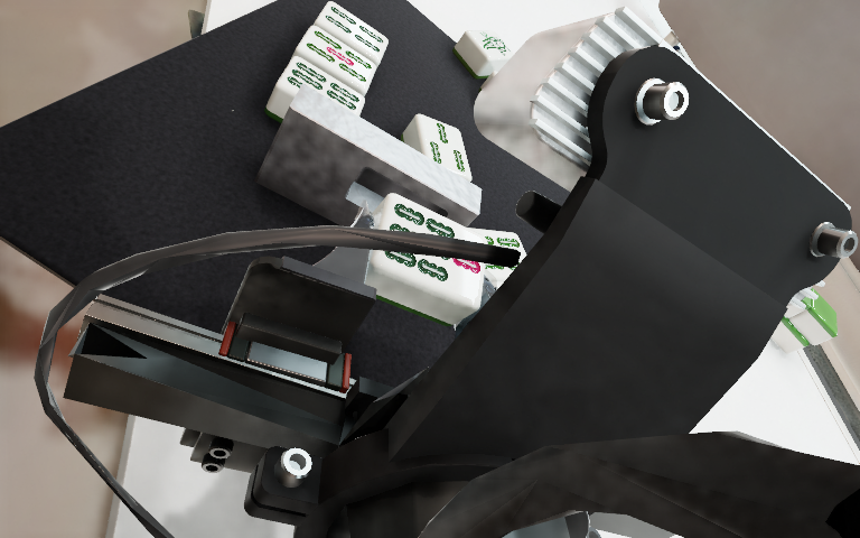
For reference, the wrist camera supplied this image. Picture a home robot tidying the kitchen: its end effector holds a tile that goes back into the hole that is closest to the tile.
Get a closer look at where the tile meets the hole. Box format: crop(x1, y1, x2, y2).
crop(320, 120, 650, 450)
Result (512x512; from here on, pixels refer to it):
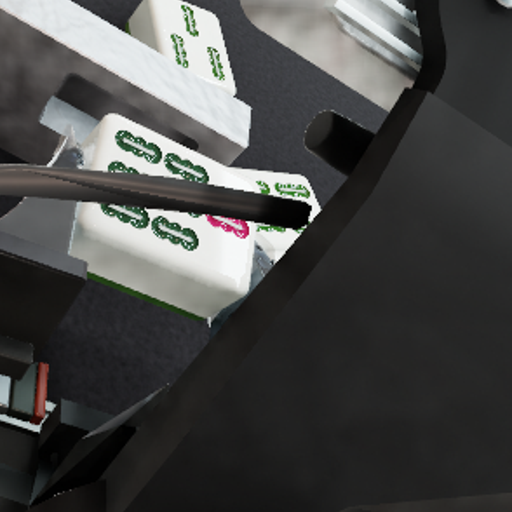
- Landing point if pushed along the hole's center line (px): [184, 76]
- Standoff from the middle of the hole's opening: 37 mm
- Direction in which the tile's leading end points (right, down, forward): [0.15, -0.84, 0.52]
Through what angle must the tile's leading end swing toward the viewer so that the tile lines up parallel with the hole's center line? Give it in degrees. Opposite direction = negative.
-11
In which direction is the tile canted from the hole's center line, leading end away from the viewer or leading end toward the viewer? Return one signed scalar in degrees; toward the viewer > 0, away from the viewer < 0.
11
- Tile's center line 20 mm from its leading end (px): [155, 232]
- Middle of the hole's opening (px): [118, 132]
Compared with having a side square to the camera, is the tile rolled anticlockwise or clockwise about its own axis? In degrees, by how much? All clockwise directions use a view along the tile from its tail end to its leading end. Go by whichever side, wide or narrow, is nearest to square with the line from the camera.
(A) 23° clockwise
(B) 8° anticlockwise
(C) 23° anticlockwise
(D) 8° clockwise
A
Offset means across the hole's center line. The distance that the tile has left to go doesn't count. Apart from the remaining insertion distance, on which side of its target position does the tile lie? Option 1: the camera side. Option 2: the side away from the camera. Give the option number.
1
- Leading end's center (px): [168, 165]
